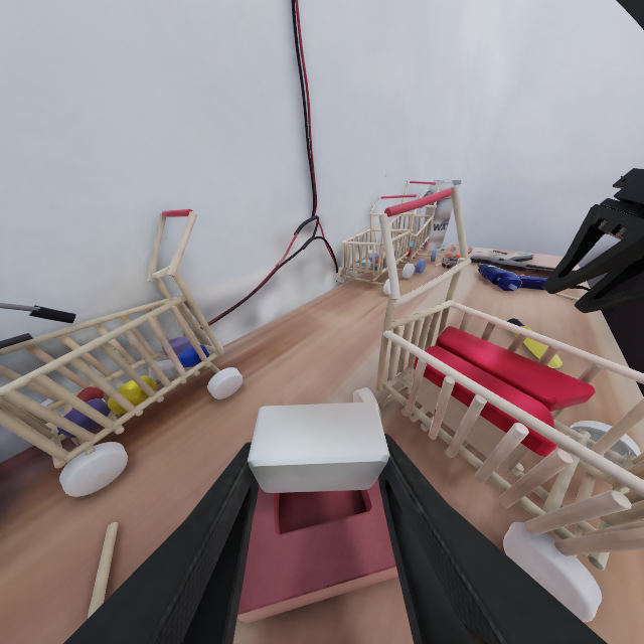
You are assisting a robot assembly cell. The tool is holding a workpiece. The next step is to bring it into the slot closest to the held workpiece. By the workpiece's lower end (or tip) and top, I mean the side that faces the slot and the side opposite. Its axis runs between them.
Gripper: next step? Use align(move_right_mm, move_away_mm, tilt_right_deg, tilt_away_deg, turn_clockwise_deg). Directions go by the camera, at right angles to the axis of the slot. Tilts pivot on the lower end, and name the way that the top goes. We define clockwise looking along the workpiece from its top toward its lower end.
align(-0.2, 0.1, 0, 5, -9)
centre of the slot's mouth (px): [321, 495]
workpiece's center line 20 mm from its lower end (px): [317, 443]
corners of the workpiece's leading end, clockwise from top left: [273, 441], [363, 437], [372, 490], [265, 494]
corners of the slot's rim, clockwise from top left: [273, 481], [358, 462], [373, 510], [273, 536]
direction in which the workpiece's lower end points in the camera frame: [0.03, 0.81, 0.59]
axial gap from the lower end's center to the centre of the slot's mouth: 35.6 mm
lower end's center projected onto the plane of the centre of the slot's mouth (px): [321, 495]
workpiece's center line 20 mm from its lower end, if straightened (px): [316, 440]
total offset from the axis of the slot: 0.3 mm
